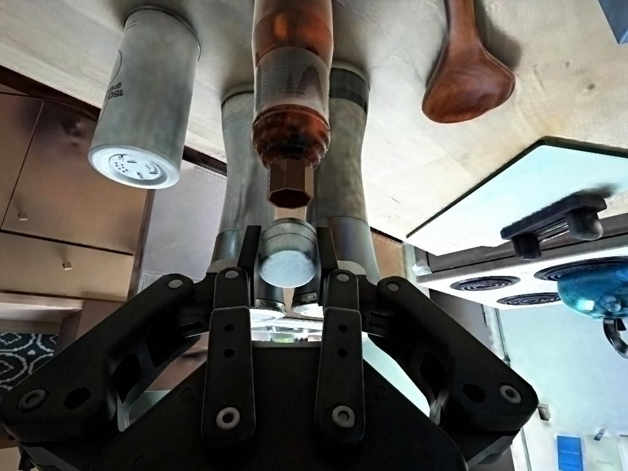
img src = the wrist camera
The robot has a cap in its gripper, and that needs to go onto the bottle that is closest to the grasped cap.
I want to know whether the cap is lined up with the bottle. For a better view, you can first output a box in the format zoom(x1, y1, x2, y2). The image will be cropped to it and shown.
zoom(230, 160, 390, 320)
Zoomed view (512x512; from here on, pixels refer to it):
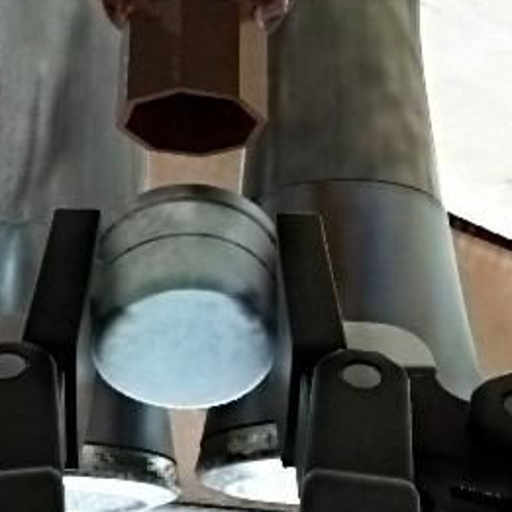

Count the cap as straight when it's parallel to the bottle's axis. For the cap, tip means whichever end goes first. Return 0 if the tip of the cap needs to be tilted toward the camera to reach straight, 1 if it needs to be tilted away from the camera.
0

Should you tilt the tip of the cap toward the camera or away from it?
toward

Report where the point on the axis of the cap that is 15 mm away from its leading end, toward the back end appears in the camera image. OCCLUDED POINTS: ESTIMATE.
(186, 324)

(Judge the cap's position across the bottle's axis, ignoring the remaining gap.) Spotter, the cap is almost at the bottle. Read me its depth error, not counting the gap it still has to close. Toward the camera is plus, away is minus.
-4 mm

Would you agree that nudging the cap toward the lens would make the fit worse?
No

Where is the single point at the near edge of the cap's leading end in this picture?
(189, 181)

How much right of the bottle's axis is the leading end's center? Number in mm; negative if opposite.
0

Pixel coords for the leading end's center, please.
(188, 254)

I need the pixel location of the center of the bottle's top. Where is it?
(191, 125)

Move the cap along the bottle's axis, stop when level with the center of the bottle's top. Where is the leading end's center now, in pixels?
(190, 137)

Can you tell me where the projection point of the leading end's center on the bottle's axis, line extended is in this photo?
(188, 244)
